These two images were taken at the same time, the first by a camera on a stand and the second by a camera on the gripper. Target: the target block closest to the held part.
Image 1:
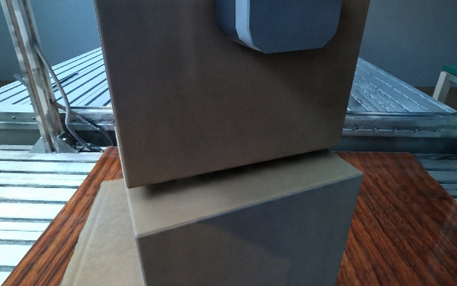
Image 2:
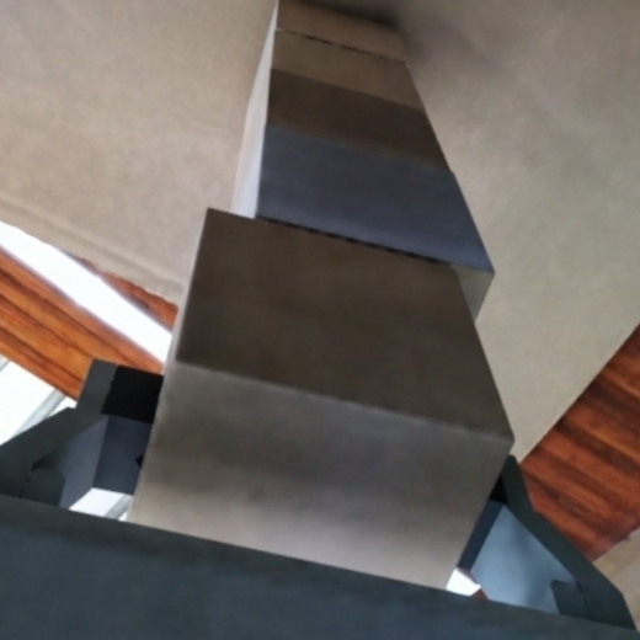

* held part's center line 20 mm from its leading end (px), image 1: [210, 63]
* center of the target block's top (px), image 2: [339, 350]
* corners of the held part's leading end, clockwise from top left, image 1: [112, 104], [251, 89], [340, 146], [126, 190]
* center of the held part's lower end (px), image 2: [296, 346]
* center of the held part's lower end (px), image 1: [210, 122]
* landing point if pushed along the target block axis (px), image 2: [296, 338]
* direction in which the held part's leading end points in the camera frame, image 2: [0.00, -0.38, 0.93]
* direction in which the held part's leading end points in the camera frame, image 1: [-0.02, 0.89, 0.46]
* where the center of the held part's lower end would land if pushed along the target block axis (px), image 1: [210, 131]
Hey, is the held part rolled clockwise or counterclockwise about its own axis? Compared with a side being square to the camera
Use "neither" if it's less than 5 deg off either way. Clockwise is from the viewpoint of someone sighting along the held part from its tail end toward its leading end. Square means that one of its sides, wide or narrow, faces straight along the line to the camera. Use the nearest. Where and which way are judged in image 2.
clockwise
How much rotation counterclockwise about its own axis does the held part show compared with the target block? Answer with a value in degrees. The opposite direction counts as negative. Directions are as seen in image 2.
-1
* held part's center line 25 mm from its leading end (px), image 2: [298, 413]
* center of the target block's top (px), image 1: [221, 145]
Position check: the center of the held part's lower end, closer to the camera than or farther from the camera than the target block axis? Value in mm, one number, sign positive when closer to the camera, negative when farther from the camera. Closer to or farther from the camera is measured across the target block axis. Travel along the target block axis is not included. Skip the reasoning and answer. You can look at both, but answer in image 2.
4
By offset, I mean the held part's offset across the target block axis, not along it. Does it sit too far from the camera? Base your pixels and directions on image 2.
No.
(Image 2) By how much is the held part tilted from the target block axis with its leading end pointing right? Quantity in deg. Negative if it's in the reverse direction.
-1
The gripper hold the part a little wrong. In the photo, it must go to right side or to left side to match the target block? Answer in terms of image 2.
Right side
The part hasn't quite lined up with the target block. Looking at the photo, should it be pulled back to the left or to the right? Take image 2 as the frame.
It should be pulled back to the right.
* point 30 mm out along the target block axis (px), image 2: [346, 432]
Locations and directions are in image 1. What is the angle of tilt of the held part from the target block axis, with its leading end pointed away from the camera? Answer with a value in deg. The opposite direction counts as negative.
0
